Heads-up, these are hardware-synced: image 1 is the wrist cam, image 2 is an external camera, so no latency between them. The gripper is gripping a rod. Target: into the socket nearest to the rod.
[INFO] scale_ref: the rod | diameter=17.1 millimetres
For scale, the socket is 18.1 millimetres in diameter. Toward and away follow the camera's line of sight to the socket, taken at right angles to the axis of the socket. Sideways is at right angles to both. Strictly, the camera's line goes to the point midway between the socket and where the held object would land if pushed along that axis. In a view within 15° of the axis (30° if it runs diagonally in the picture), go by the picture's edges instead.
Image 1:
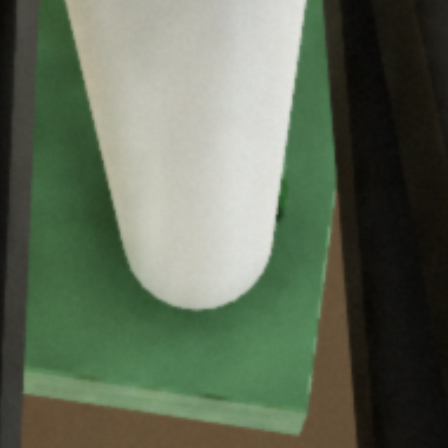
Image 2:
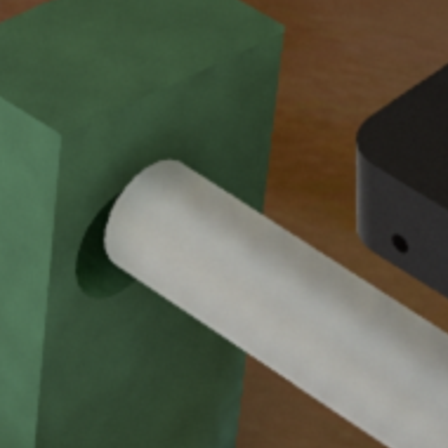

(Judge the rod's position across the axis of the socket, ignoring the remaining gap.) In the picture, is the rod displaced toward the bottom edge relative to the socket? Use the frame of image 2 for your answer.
No
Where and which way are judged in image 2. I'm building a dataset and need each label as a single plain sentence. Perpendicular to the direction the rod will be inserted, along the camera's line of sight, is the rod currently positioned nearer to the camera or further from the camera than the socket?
It is positioned nearer to the camera.
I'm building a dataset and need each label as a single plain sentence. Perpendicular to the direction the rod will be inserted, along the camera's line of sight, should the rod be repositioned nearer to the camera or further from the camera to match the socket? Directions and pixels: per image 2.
It should be repositioned further from the camera.
